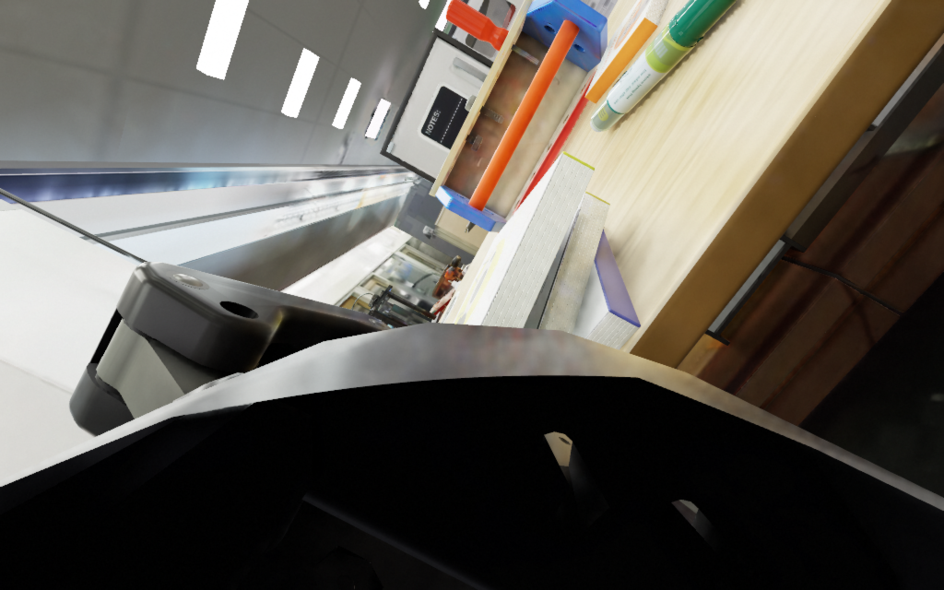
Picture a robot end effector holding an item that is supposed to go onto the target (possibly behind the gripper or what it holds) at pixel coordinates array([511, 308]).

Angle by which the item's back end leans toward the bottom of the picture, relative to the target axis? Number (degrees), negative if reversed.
1

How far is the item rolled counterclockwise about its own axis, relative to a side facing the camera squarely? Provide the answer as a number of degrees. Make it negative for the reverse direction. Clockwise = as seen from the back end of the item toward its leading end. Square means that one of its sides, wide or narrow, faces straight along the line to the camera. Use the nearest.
15

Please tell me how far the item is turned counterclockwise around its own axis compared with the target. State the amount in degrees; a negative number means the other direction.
-14

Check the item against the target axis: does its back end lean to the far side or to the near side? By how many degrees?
far side, 1°

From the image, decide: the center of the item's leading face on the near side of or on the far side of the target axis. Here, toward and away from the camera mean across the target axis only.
near side
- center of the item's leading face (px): (508, 302)
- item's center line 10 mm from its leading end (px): (488, 292)
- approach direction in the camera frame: [0.88, 0.46, 0.12]
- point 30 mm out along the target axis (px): (459, 280)
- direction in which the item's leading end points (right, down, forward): [0.89, 0.46, 0.09]
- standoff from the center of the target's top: 8 mm
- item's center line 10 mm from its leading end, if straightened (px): (488, 291)
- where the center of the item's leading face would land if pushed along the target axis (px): (524, 311)
